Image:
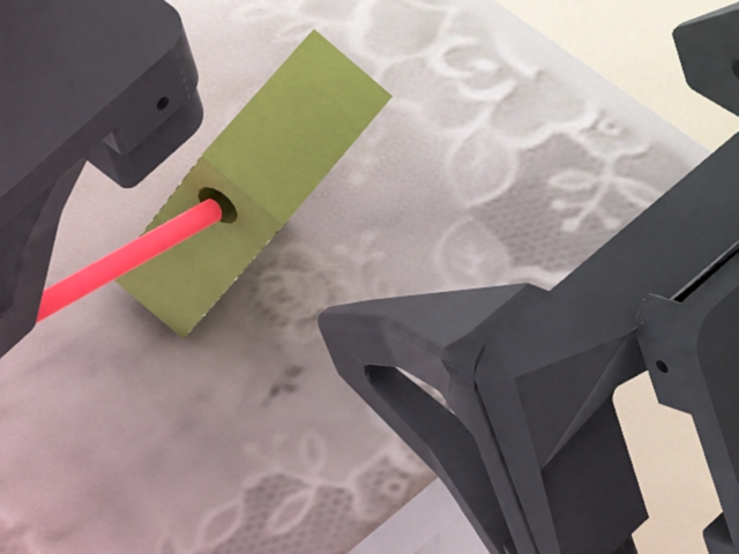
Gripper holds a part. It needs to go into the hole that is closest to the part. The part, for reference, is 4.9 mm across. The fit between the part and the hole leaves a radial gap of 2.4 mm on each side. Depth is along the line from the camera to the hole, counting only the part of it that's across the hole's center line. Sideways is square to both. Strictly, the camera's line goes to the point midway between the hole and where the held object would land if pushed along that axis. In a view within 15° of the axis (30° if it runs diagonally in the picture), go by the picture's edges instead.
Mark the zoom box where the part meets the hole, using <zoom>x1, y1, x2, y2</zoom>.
<zoom>120, 150, 330, 360</zoom>
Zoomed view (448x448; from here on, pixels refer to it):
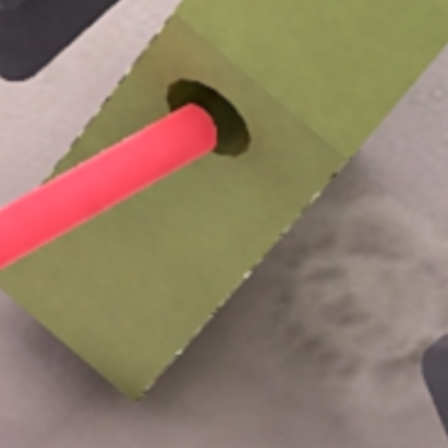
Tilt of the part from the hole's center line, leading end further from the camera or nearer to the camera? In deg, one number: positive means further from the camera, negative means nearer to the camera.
+4
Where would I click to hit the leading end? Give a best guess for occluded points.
[202, 125]
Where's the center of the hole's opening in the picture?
[208, 118]
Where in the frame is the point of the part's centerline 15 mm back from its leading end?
[84, 191]
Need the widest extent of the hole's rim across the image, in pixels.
102
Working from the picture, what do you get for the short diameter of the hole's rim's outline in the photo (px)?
52
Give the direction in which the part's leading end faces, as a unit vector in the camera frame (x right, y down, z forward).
[0.69, -0.42, 0.58]
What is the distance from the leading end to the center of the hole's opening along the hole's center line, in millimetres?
1.3
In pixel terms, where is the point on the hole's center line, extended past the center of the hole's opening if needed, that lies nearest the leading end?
[200, 127]
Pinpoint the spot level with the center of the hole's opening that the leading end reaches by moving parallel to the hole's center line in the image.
[210, 116]
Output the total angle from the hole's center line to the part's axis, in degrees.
17
